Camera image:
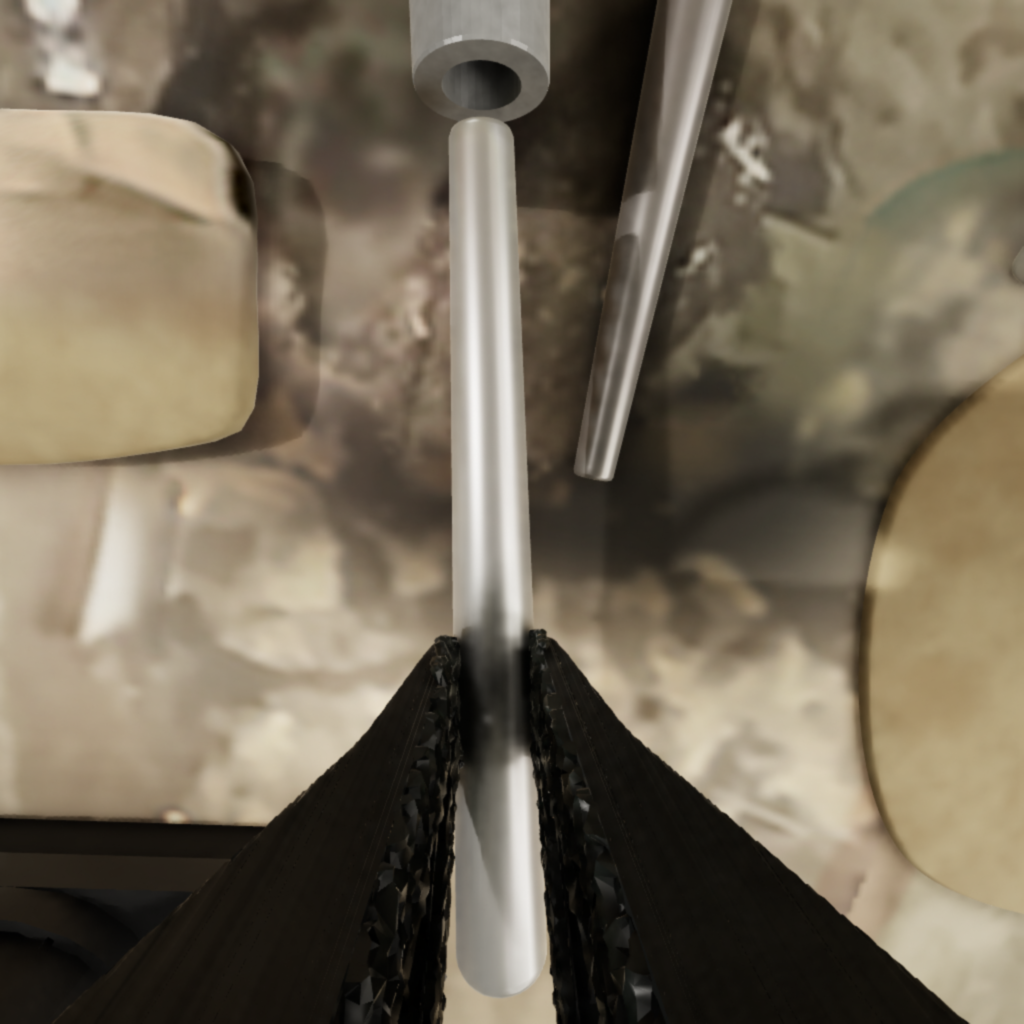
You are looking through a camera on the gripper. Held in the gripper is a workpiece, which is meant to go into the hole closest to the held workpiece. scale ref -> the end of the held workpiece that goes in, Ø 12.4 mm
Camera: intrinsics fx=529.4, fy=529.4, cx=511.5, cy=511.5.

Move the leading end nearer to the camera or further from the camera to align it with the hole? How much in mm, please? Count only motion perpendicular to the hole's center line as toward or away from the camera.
4 mm further
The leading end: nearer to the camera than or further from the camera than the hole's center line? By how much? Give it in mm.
4 mm nearer
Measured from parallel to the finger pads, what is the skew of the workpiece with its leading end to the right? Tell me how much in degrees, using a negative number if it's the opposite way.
-1
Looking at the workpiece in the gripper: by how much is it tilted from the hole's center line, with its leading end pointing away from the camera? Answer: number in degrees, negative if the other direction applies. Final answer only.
1
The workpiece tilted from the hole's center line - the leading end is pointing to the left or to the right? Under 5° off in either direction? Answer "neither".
neither
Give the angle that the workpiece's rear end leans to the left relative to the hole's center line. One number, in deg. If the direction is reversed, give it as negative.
0
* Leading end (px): (481, 132)
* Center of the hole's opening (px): (481, 87)
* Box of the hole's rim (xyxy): [441, 59, 521, 110]
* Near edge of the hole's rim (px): (481, 59)
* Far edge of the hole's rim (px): (482, 110)
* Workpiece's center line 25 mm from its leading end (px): (485, 296)
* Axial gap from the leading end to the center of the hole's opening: 9 mm
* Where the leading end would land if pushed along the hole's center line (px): (479, 71)
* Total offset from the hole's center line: 4 mm
